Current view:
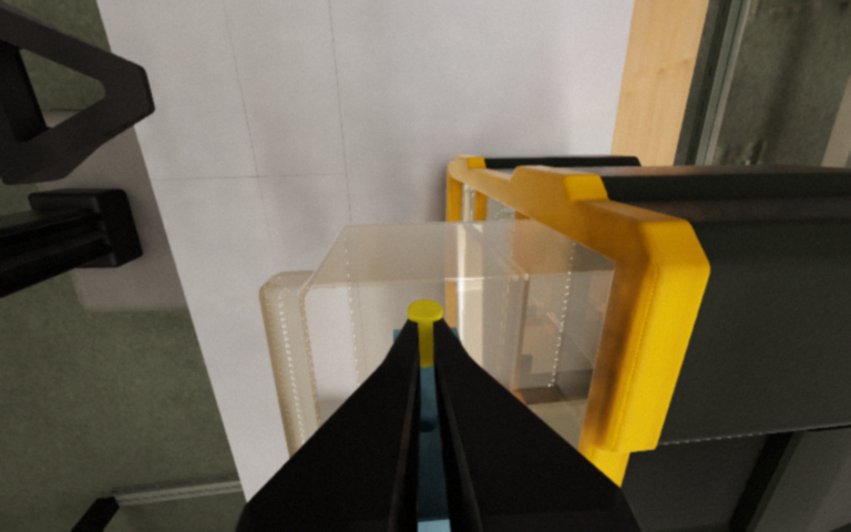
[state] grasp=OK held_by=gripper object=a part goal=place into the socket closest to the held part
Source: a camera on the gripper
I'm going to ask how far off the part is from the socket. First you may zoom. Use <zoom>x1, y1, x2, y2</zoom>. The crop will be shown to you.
<zoom>300, 270, 530, 500</zoom>
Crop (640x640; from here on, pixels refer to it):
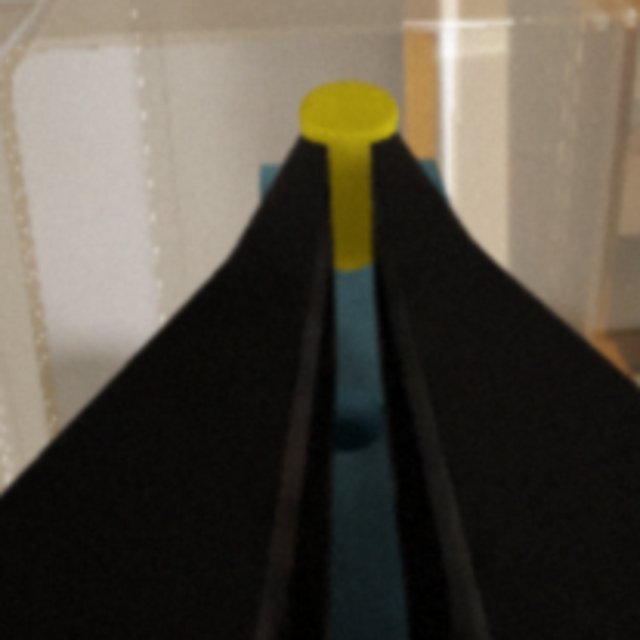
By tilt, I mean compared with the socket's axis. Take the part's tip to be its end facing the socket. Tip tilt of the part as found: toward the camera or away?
As found, the tip is tilted 8° away from the camera.
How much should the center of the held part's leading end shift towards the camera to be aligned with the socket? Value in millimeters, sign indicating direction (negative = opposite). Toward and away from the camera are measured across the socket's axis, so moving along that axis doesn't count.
0
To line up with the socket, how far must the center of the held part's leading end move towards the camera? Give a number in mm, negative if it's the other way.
0
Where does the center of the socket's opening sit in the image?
(343, 417)
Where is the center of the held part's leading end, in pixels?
(347, 259)
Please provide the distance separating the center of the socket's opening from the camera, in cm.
14.2 cm
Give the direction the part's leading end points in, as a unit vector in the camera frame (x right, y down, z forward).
[-0.01, 0.88, 0.47]
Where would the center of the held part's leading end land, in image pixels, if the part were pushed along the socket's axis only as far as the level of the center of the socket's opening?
(343, 415)
